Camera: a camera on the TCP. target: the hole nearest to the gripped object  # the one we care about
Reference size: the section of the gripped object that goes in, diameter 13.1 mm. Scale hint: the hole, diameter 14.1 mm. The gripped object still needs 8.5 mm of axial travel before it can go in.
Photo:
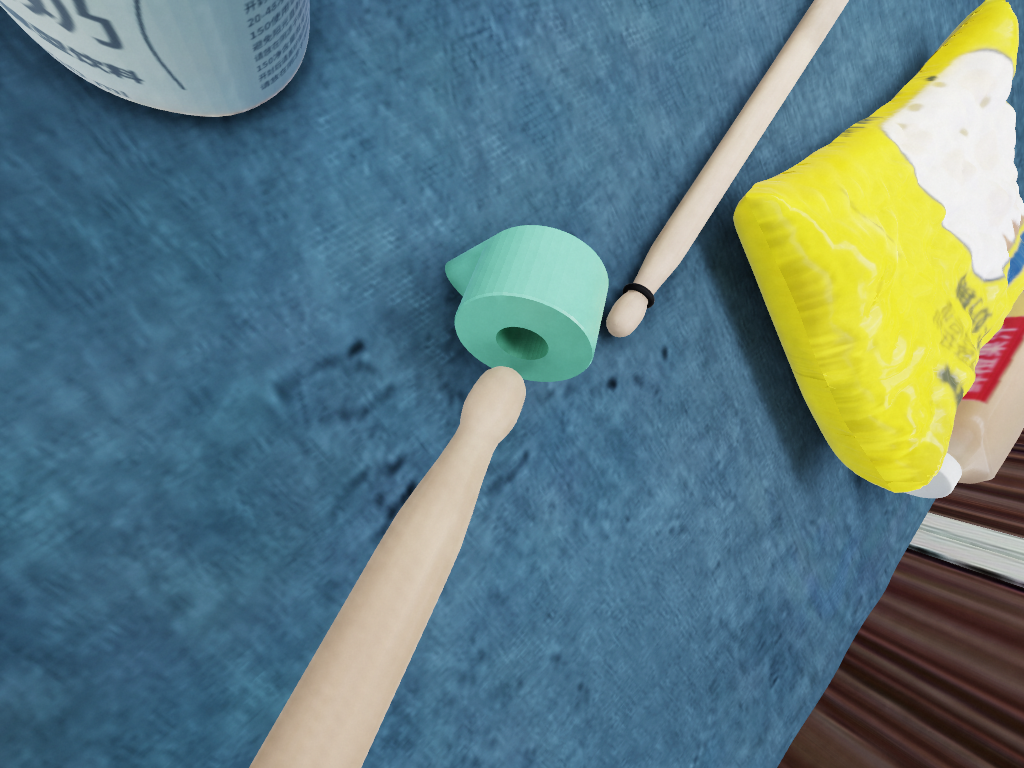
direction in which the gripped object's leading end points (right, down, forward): [0.37, -0.73, 0.58]
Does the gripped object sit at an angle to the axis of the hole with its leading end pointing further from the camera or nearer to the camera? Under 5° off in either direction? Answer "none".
further
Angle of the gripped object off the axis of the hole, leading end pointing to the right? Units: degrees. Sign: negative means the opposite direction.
8
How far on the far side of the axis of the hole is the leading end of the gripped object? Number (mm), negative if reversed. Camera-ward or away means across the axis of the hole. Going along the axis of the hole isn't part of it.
2
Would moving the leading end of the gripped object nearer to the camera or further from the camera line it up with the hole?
nearer
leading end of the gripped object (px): (510, 373)
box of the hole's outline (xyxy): [495, 326, 548, 359]
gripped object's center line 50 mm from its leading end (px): (410, 565)
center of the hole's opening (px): (521, 344)
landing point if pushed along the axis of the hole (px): (518, 346)
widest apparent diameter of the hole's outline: 54 px
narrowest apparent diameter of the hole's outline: 30 px
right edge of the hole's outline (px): (547, 352)
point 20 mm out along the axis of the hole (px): (500, 411)
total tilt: 11°
